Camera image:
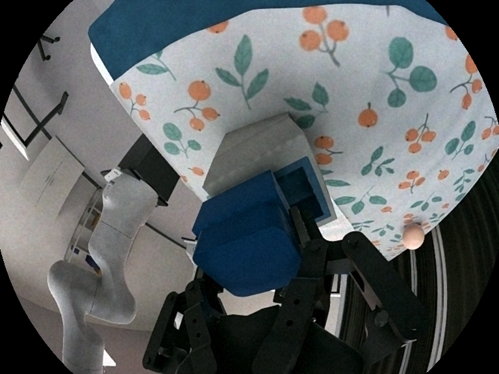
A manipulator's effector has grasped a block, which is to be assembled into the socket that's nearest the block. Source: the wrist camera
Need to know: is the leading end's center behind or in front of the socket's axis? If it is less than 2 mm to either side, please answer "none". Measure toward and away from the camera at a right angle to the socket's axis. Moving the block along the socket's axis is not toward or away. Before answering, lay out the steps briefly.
Leading end at (252, 214), socket at (283, 207)
Gap along the axis ≈ 10.8 mm
Pushed straight in, it lands at (252, 206)
Its miss has a component of 5.7 px toward the viewer
Scale that way ≈ 0.81 px/mm
Offset = 5.7 / 0.81 = 7.0 mm
Answer: In front
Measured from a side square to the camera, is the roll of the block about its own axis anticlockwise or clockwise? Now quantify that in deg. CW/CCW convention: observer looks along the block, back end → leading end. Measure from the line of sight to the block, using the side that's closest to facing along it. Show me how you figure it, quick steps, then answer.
Across its leading end, its midline runs from (222, 227) to (286, 199)
Square to the camera, that would run from (216, 215) to (288, 213)
So it's rolled about 27° anticlockwise
Answer: 27 degrees anticlockwise
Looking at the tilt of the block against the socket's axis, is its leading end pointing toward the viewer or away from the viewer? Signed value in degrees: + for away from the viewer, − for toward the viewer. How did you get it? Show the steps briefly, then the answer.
If it were straight, the block would be seen about 44° from end-on
It's seen about 37° from end-on
Its back end leans 44 - 37 = 7° toward the viewer, so its leading end points away from the viewer
Answer: 7
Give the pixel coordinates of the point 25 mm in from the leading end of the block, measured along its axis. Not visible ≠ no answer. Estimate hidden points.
(253, 234)
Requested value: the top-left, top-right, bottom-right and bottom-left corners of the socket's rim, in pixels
(235, 199), (302, 166), (324, 214), (268, 238)
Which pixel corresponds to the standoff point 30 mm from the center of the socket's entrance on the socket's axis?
(289, 232)
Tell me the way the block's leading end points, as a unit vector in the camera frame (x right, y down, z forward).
[0.00, -0.46, 0.89]
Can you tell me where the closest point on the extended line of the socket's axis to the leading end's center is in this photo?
(285, 216)
